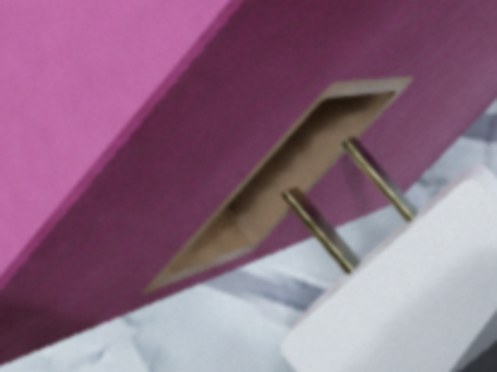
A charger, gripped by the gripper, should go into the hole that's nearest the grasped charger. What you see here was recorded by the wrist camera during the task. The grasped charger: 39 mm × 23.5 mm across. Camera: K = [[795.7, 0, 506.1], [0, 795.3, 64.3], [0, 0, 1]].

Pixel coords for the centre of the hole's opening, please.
(286, 179)
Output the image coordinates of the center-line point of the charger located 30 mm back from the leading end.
(438, 306)
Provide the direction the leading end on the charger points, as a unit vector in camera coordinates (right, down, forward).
[-0.66, -0.75, 0.03]
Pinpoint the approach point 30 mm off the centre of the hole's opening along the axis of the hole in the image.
(406, 324)
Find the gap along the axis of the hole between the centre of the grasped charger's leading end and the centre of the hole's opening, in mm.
1.5 mm
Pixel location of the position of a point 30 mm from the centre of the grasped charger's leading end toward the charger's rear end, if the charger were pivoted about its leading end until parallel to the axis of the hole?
(438, 308)
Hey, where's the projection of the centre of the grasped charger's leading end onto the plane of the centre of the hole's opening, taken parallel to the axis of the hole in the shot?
(311, 157)
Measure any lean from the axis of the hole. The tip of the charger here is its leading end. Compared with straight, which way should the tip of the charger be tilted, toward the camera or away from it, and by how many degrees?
Away from the camera, 10°
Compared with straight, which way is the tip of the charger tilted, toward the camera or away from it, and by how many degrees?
Toward the camera, 10°
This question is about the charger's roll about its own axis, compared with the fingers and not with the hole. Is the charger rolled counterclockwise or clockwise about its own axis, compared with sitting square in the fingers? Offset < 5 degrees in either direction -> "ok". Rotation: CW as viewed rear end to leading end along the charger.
clockwise
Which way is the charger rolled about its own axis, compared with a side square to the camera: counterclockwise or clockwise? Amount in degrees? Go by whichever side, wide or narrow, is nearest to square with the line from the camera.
counterclockwise, 14 degrees
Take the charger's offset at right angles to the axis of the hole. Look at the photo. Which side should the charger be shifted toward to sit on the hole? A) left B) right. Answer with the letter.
A
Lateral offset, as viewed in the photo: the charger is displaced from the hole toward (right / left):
Right
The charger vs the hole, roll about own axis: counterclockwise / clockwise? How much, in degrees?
clockwise, 15 degrees
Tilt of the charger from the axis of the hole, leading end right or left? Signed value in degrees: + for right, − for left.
-1
